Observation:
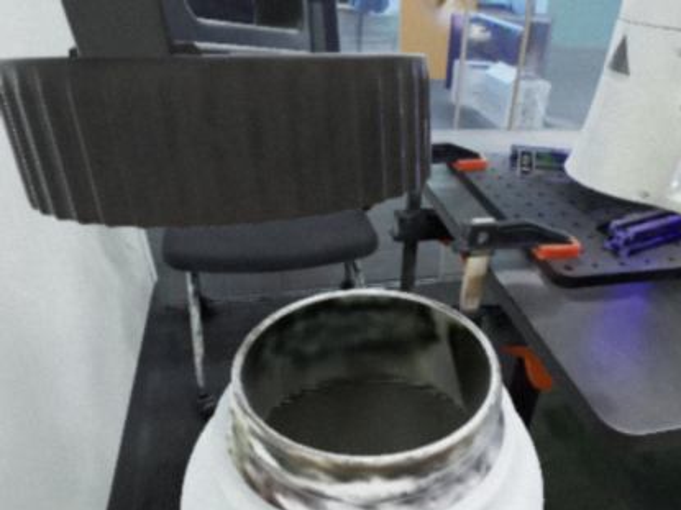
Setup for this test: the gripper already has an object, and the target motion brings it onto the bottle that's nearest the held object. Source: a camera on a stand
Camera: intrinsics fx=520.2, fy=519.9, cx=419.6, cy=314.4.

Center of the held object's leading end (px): [249, 177]
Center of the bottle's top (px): [369, 357]
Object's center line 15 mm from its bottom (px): [235, 91]
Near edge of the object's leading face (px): [223, 229]
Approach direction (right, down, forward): [-0.06, 0.82, 0.57]
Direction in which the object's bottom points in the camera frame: [0.01, 0.90, 0.44]
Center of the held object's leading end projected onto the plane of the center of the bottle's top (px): [268, 331]
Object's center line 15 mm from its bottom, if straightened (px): [238, 93]
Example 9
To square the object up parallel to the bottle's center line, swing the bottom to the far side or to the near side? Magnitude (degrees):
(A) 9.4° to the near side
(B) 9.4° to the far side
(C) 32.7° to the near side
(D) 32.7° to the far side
B
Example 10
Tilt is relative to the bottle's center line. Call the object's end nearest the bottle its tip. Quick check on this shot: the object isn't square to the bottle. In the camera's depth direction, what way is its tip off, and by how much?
Toward the camera, 9.4°
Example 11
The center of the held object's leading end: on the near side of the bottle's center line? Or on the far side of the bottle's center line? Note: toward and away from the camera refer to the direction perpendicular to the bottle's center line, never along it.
Far side
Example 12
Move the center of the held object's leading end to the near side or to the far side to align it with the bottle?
Near side
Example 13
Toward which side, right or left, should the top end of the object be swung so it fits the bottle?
right
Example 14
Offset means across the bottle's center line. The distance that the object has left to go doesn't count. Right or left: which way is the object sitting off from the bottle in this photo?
left
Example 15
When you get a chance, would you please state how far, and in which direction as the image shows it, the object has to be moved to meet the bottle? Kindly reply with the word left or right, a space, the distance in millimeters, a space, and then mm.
right 22 mm
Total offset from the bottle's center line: 25 mm
